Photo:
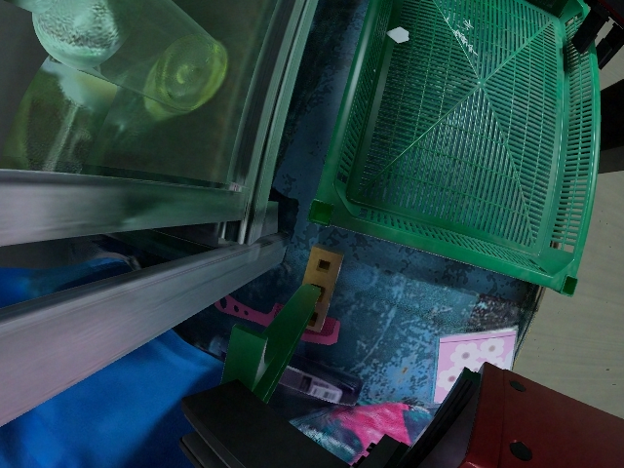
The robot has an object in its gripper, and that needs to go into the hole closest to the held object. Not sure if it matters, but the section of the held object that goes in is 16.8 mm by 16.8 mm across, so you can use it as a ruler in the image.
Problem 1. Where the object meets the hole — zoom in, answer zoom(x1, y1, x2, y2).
zoom(260, 230, 360, 330)
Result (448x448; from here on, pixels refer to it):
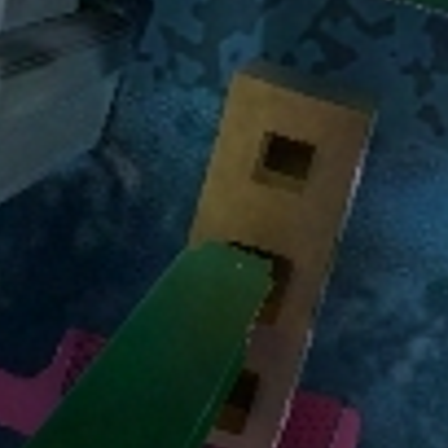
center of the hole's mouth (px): (249, 282)
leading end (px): (229, 280)
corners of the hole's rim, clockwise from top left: (223, 237), (295, 259), (275, 327), (205, 305)
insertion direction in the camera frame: [0.20, -0.08, 0.98]
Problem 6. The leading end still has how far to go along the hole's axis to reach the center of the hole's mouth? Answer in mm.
Unclear from this far: probably 0 to 9 mm. A closer look would settle it.
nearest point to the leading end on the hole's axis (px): (245, 289)
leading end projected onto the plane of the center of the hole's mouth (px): (233, 274)
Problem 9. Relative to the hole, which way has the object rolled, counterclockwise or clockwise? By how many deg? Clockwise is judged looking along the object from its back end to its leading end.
3 degrees clockwise
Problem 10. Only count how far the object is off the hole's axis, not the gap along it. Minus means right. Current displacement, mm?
4 mm
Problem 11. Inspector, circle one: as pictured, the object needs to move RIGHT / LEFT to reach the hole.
Right
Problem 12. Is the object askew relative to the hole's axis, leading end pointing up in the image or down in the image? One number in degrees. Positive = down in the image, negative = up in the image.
-1
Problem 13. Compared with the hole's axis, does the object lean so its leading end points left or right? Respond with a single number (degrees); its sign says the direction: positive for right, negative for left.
-1
